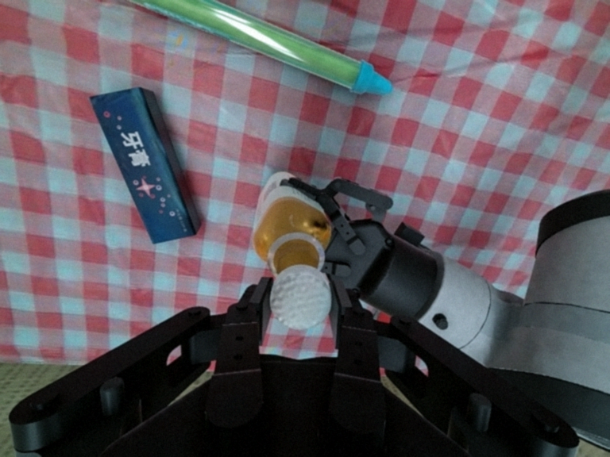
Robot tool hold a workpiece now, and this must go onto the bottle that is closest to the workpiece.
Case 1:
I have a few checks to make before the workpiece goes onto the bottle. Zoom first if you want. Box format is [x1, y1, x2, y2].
[240, 210, 370, 340]
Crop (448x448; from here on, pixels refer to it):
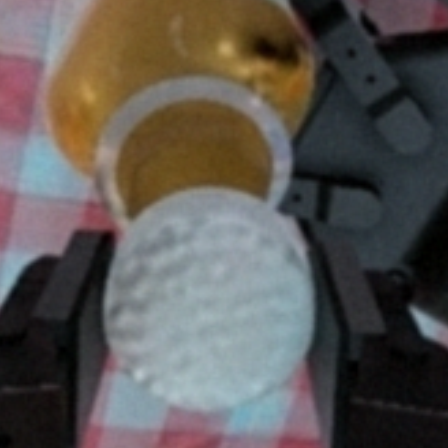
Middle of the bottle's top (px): (199, 197)
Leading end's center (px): (210, 282)
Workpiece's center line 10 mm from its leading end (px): (209, 307)
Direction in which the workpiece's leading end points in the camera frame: [0.00, -0.17, 0.99]
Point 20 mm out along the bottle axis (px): (209, 255)
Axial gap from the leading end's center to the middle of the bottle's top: 23 mm
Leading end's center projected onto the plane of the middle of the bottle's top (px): (198, 212)
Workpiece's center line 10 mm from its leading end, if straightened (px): (217, 319)

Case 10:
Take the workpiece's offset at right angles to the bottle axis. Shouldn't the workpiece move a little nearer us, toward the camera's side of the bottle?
Yes

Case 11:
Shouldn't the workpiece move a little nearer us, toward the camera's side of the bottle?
Yes

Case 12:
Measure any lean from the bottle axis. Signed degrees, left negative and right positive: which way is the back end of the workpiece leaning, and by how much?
-5°

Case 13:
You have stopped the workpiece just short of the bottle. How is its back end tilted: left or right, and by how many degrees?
Left, 5°

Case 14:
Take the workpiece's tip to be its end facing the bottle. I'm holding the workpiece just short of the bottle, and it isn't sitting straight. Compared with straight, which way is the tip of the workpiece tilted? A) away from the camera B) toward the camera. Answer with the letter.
A

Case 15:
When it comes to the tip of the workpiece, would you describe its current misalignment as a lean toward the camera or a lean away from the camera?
Away
